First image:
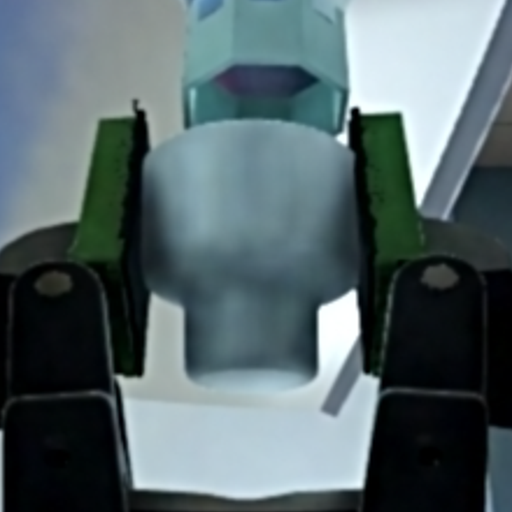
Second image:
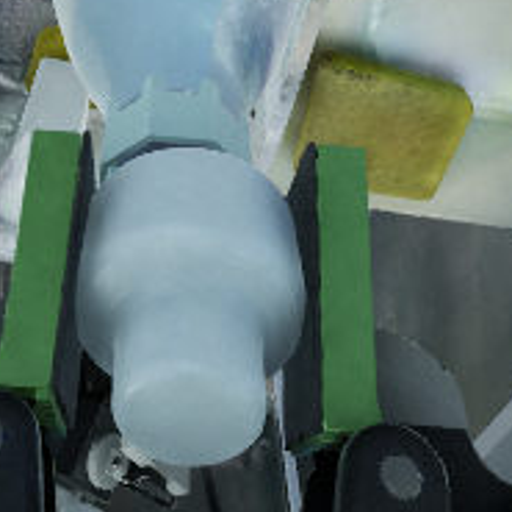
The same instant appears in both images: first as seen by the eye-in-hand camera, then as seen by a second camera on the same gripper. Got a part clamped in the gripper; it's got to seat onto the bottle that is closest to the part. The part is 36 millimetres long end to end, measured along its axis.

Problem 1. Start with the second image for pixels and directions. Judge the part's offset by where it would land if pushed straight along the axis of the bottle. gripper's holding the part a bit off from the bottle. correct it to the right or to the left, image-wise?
to the left

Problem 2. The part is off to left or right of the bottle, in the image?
Right

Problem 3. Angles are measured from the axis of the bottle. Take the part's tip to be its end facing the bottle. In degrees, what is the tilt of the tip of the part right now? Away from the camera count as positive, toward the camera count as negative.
+8°

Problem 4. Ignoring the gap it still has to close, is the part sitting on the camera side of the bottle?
Yes

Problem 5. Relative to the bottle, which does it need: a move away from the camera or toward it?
away

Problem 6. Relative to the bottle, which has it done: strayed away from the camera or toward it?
toward
